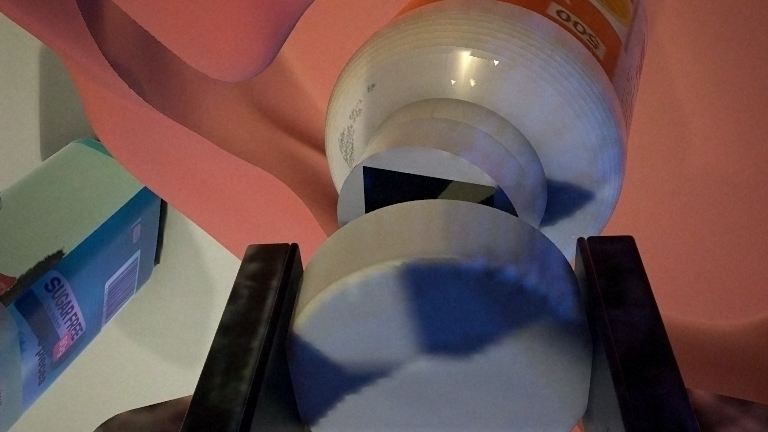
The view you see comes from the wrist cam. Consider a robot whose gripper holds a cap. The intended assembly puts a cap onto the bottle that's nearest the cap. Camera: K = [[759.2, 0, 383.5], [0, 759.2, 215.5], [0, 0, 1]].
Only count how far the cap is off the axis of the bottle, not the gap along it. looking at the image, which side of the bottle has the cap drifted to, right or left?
right
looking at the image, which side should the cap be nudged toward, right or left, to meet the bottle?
left
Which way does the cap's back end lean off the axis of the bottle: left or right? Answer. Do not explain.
Right
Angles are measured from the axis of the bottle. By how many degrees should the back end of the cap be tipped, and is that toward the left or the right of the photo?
15°, toward the left.
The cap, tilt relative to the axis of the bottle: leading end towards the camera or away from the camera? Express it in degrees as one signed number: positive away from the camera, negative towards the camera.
5
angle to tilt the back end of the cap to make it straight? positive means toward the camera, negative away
-5°
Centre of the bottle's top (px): [426, 232]
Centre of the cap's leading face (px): [437, 318]
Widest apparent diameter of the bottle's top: 196 px
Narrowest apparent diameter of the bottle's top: 152 px
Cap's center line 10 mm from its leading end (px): [437, 371]
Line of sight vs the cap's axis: 42 degrees
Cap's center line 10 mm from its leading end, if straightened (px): [415, 368]
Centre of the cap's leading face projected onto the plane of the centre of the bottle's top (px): [470, 243]
